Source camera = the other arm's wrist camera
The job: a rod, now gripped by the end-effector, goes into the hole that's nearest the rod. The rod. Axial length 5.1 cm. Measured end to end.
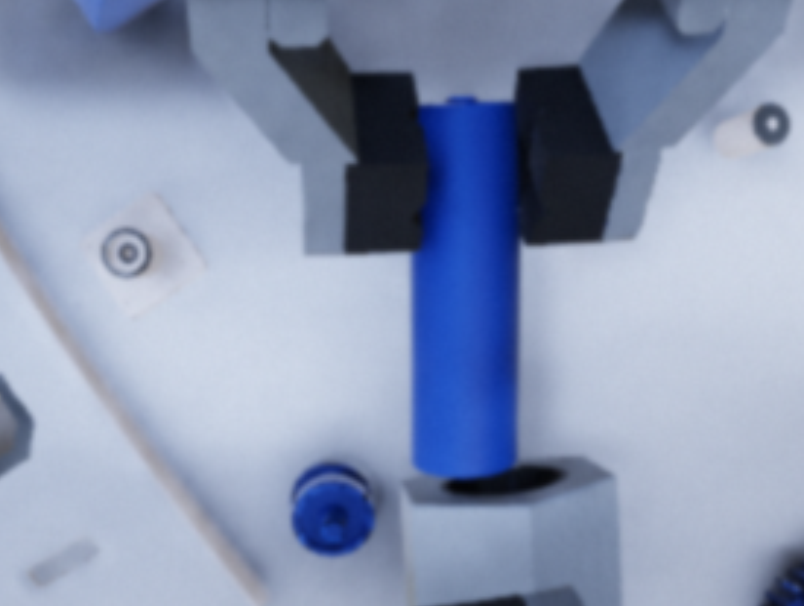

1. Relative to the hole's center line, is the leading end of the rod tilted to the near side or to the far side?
far side
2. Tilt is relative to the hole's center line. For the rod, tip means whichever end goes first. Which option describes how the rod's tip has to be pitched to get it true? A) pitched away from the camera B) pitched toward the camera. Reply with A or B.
B
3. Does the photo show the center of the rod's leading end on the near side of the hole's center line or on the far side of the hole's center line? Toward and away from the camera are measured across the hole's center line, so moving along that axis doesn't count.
near side
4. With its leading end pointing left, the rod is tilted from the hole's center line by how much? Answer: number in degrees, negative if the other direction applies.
+5
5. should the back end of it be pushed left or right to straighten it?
left
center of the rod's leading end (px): [463, 463]
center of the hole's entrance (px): [504, 480]
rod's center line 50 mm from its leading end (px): [463, 100]
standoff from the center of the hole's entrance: 4.1 mm
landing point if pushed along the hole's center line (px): [465, 491]
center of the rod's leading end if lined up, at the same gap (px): [502, 452]
